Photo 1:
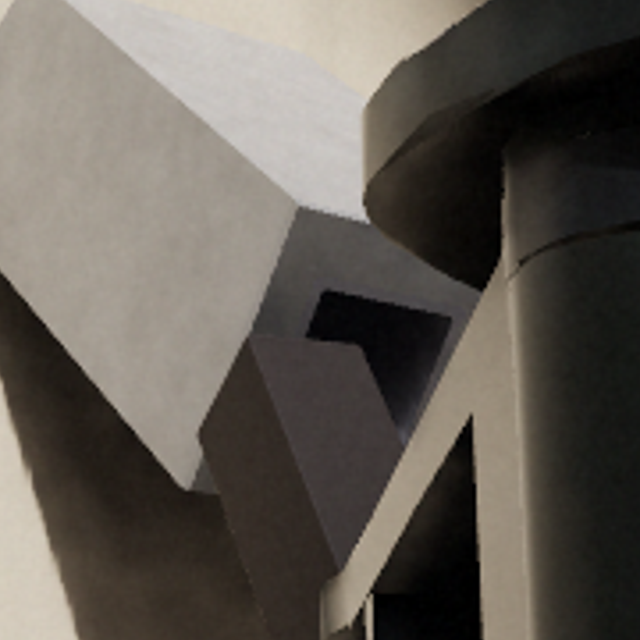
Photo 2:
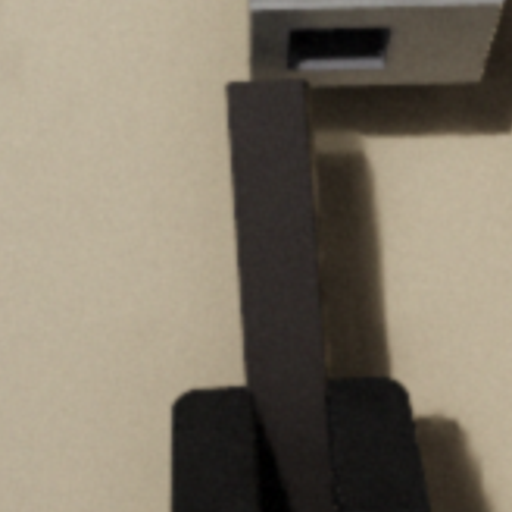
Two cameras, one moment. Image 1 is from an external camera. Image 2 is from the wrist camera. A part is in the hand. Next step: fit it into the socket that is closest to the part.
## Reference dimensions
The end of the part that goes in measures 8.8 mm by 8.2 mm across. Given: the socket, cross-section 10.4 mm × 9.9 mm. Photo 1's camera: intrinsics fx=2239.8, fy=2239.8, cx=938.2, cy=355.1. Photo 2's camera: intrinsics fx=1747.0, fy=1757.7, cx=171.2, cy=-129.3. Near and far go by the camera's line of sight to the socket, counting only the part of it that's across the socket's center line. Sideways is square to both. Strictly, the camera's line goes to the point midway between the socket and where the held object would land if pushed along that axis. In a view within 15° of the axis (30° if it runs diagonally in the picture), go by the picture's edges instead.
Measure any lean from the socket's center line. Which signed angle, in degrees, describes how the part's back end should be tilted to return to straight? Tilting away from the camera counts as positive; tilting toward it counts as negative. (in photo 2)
-21°
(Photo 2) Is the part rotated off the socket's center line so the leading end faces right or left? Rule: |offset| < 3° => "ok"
ok
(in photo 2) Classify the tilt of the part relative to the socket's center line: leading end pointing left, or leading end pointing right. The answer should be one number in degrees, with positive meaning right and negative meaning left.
-1
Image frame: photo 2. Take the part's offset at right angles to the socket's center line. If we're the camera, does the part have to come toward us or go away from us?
toward us
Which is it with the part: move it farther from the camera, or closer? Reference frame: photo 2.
Move it closer to the camera, 1 mm.
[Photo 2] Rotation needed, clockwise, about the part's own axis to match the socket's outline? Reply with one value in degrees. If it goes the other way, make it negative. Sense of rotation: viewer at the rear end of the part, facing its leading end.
6
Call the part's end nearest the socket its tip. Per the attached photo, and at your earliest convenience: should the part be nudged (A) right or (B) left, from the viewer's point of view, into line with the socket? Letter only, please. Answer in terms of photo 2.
A
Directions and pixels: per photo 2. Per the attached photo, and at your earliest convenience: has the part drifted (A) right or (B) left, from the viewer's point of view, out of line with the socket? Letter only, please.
B
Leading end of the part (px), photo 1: [277, 387]
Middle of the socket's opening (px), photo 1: [362, 375]
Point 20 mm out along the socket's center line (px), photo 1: [503, 510]
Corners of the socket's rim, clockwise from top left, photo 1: [323, 288], [454, 317], [398, 456], [266, 434]
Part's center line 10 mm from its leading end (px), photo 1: [321, 504]
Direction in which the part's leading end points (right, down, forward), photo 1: [-0.43, -0.70, 0.57]
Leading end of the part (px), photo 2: [268, 80]
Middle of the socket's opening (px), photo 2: [338, 49]
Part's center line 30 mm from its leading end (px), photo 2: [285, 394]
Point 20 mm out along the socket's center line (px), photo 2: [349, 248]
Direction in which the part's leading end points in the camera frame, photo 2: [-0.05, -0.99, 0.13]
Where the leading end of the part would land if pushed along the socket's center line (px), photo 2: [267, 54]
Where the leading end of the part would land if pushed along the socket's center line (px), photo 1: [260, 369]
